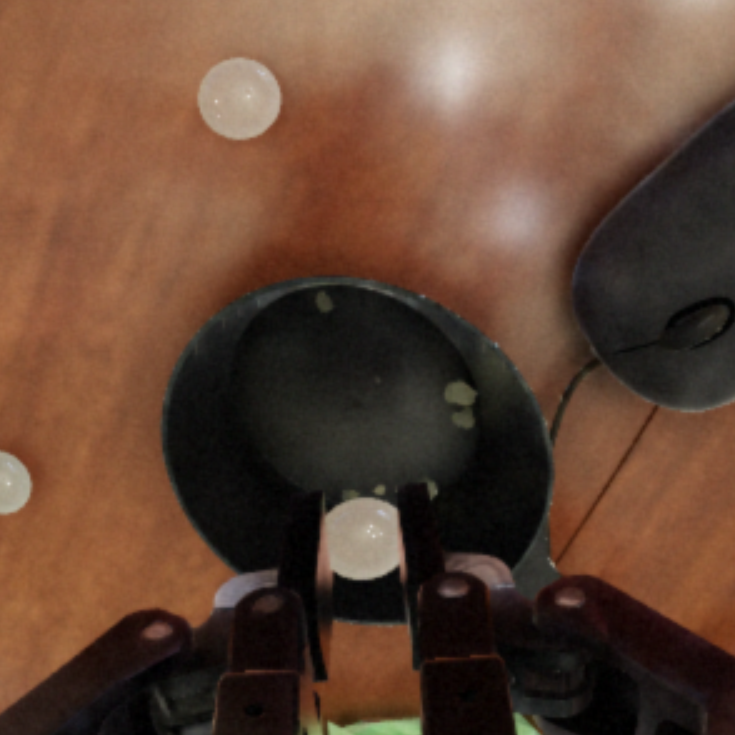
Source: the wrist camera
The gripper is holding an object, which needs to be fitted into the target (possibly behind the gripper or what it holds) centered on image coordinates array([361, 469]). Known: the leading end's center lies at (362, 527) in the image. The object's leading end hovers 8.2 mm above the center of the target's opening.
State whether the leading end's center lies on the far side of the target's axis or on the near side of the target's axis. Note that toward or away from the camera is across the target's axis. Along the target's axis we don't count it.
far side
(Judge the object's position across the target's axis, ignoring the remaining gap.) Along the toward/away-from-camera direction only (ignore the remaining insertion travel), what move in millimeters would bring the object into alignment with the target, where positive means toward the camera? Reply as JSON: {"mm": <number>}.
{"mm": 10.0}
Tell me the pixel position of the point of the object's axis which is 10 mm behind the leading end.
(364, 556)
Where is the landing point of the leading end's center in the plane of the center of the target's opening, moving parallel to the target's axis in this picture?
(362, 509)
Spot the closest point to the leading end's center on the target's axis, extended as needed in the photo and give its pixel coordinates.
(362, 487)
